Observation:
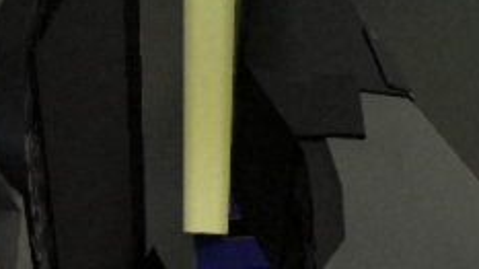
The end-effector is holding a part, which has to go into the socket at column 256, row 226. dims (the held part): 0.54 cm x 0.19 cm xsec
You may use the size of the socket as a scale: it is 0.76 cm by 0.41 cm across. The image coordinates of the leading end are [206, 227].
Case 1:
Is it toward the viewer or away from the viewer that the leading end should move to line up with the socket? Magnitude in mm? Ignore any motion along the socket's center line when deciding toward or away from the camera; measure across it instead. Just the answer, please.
away, 1.4 mm
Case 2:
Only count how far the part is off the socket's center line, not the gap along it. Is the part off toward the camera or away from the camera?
toward the camera
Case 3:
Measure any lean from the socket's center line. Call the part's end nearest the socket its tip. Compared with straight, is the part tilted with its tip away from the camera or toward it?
It's tilted with its tip away from the camera.
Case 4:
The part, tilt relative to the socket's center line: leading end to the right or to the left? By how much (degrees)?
left, 2.9°
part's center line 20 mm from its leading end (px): [208, 104]
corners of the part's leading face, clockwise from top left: [184, 220], [228, 222], [227, 233], [184, 231]
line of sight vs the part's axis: 43.5°
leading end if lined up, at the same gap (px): [256, 218]
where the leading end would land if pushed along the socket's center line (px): [206, 234]
